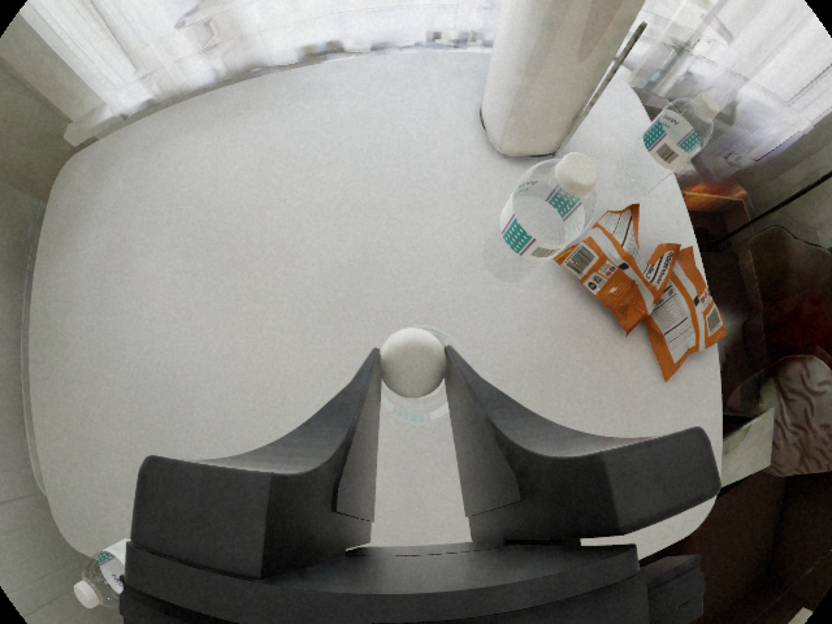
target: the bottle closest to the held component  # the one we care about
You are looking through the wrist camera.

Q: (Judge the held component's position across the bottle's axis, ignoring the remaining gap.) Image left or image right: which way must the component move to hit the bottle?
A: Image right
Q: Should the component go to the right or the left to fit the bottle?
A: It should go to the right.
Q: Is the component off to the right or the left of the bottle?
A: It's off to the left.
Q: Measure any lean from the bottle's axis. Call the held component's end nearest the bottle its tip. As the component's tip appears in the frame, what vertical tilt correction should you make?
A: Tip tilted down
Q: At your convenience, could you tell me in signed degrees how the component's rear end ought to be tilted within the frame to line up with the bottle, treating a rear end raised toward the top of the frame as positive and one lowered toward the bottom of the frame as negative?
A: +16°
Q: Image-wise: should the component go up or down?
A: Down
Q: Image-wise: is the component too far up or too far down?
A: Too far up
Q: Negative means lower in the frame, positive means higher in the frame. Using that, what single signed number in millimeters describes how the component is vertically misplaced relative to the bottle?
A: +7.4 mm
